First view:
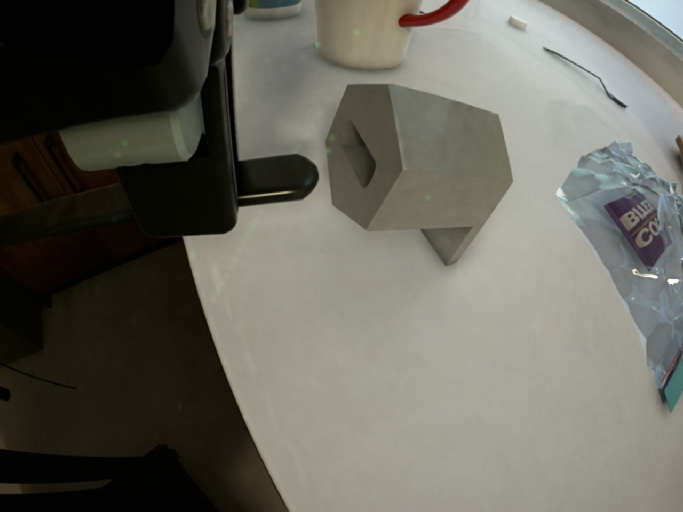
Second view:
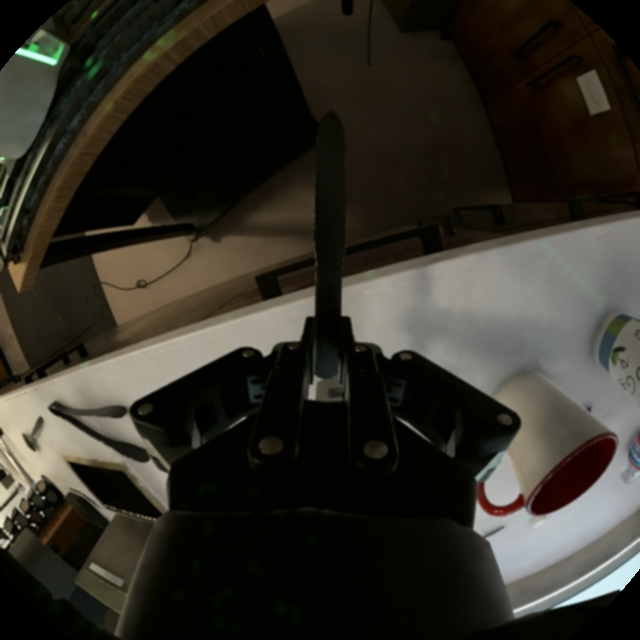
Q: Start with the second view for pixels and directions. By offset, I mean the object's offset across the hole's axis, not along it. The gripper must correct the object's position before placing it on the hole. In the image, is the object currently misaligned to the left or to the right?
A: To the left
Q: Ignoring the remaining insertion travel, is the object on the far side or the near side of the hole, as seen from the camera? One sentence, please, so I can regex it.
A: It is on the far side.
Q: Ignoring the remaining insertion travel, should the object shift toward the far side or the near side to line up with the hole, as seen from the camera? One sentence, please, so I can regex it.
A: It should shift toward the near side.
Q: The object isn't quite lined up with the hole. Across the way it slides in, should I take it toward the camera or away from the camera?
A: toward
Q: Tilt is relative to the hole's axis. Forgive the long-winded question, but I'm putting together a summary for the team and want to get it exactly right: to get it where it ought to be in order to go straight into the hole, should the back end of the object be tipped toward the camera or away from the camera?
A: Toward
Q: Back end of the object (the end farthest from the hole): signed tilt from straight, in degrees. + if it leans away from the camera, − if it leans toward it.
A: 16°
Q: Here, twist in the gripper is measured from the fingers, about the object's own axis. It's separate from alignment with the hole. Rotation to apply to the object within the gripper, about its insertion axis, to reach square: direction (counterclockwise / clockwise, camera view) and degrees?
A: clockwise, 9°
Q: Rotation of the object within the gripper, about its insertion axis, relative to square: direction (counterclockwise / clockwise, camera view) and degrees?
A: counterclockwise, 9°
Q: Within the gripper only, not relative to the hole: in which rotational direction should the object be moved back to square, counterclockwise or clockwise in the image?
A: Clockwise
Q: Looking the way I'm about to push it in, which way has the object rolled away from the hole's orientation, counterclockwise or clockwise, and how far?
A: Counterclockwise, 11°.
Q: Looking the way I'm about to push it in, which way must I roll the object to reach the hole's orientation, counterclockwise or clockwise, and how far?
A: Clockwise, 11°.
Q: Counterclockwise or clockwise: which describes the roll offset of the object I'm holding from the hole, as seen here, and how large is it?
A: Counterclockwise, 11°.
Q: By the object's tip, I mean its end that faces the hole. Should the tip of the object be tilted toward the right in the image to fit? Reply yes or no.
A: yes
